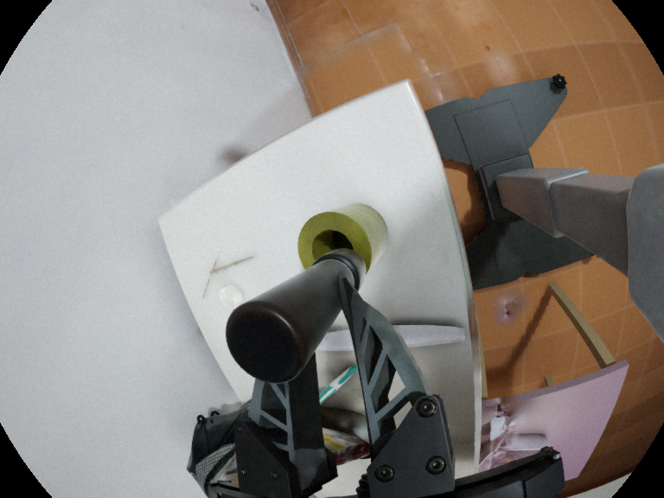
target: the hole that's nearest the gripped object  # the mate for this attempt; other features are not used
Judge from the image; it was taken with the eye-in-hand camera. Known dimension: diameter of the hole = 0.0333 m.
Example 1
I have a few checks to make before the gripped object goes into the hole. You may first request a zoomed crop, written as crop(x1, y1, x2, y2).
crop(250, 200, 430, 380)
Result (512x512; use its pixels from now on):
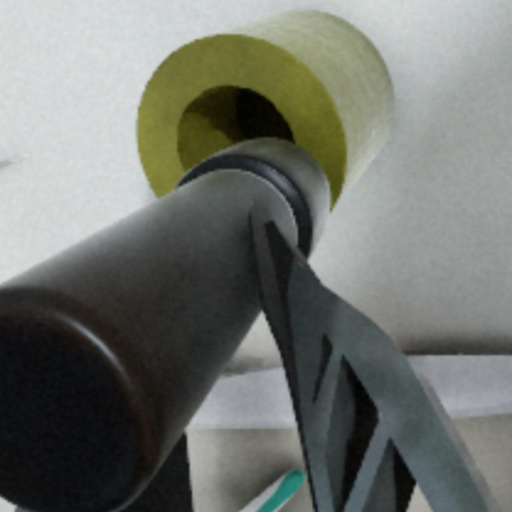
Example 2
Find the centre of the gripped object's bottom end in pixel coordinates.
[270, 197]
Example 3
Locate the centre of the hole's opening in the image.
[234, 148]
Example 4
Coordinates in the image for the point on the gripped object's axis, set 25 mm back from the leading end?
[247, 219]
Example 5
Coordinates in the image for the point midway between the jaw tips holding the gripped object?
[188, 228]
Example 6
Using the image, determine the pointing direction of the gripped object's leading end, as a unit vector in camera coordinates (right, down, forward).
[0.24, -0.11, 0.96]
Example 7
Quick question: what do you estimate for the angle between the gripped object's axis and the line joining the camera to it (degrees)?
15.5 deg
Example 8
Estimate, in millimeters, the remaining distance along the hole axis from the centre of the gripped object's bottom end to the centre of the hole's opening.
4.9 mm
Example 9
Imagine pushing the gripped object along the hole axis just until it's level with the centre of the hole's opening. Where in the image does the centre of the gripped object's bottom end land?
[277, 191]
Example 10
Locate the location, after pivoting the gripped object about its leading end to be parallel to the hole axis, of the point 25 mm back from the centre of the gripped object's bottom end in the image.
[229, 236]
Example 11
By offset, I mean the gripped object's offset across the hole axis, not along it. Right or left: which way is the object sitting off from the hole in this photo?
right
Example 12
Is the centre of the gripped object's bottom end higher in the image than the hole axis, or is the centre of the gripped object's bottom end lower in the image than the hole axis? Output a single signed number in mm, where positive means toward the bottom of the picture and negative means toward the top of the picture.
10.0
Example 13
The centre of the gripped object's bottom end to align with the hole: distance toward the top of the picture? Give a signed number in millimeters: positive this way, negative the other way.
10.0
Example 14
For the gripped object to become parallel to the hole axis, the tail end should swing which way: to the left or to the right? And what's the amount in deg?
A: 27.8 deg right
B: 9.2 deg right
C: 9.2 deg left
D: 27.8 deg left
C
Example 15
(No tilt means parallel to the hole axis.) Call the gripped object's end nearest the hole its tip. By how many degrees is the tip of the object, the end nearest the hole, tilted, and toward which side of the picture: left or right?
9.2° to the left
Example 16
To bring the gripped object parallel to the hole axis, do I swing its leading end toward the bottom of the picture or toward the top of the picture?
up
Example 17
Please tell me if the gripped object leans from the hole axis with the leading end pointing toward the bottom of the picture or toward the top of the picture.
down
